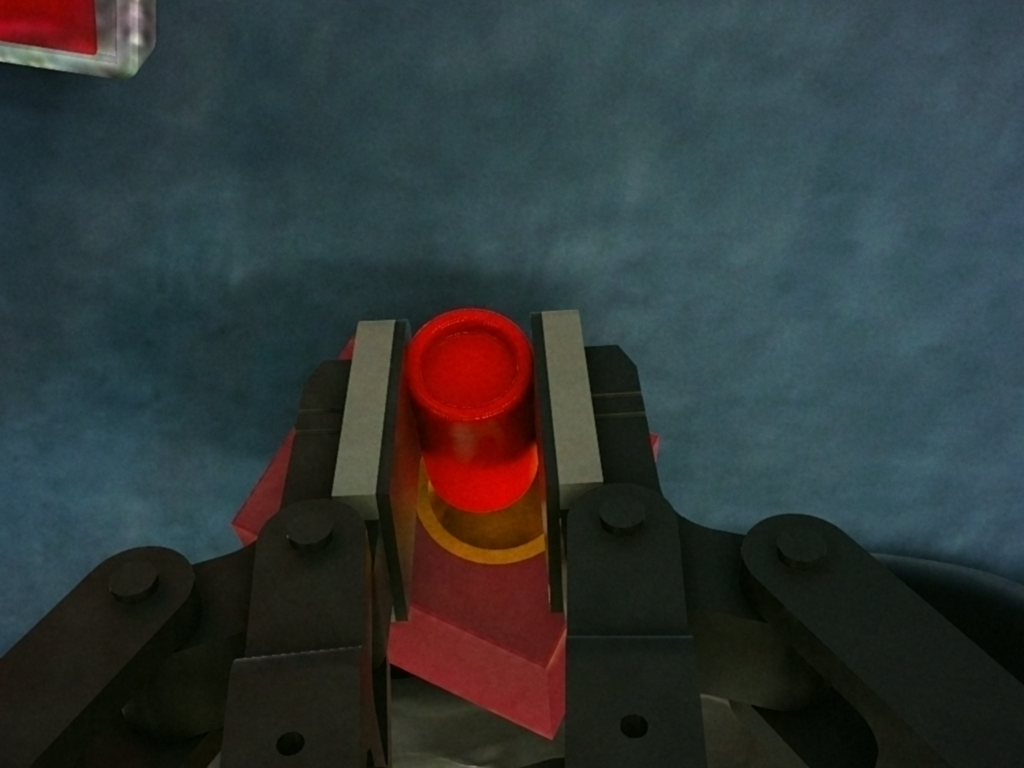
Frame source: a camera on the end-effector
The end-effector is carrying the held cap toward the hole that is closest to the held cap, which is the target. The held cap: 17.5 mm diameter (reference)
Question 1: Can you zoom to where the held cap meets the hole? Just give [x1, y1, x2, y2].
[300, 300, 650, 650]
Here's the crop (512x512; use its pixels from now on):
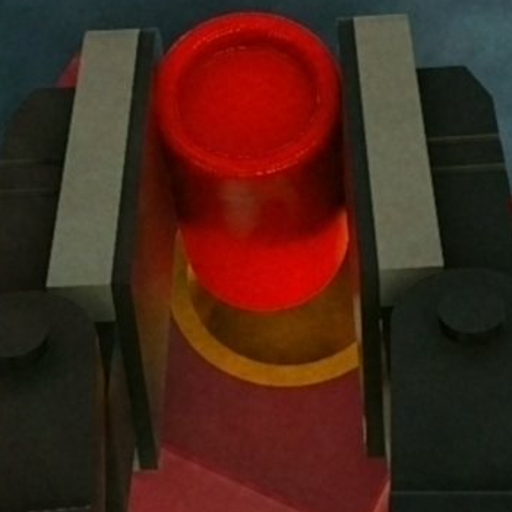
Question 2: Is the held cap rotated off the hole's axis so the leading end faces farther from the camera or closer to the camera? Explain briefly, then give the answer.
Leading end at x=266, y=236
30 mm back along its center line: x=247, y=95
If it were straight, that would be at x=242, y=85
The difference has a component of 10.9 px closer to the camera
At about 9.25 px/mm, that's 10.9 / 9.25 = 1.2 mm
Its rear end leans asin(1.2 / 30) = 2° that way, so its leading end points farther from the camera
=> Farther
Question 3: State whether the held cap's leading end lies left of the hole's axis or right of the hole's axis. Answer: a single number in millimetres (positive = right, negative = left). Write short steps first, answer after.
Leading end at x=266, y=236, hole at x=289, y=270
Gap along the axis ≈ 9.0 mm
Pushed straight in, it lands at x=272, y=274
Its miss has a component of 17.6 px left
Scale that way ≈ 9.08 px/mm
Offset = 17.6 / 9.08 = 1.9 mm
=> -1.9
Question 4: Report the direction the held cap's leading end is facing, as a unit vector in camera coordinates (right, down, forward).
[0.04, 0.48, 0.88]
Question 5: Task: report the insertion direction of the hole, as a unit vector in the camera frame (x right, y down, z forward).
[0.05, 0.51, 0.86]
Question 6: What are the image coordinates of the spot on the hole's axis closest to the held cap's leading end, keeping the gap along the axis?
x=284, y=233
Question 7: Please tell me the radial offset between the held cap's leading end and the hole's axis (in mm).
1.9
